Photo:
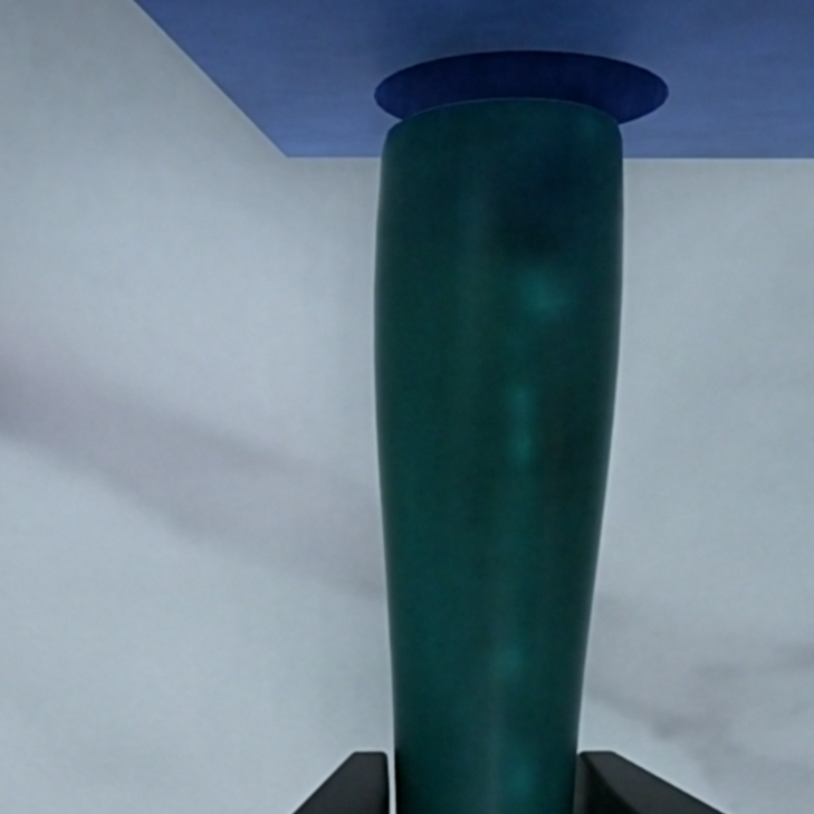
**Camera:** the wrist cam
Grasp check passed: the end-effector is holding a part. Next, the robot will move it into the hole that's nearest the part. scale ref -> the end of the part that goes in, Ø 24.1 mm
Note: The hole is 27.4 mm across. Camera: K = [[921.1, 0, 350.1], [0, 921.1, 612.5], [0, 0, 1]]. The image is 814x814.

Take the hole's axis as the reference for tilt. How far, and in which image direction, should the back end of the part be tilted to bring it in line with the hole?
3° to the left
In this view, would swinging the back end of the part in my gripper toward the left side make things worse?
No
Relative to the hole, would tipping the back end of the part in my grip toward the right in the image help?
No
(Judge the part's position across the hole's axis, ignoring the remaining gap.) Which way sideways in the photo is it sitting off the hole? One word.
left
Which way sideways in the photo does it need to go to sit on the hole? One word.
right
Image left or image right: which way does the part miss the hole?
Image left
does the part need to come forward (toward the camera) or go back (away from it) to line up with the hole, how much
back, 2 mm
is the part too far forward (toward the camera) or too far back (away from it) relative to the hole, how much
too far forward, 2 mm
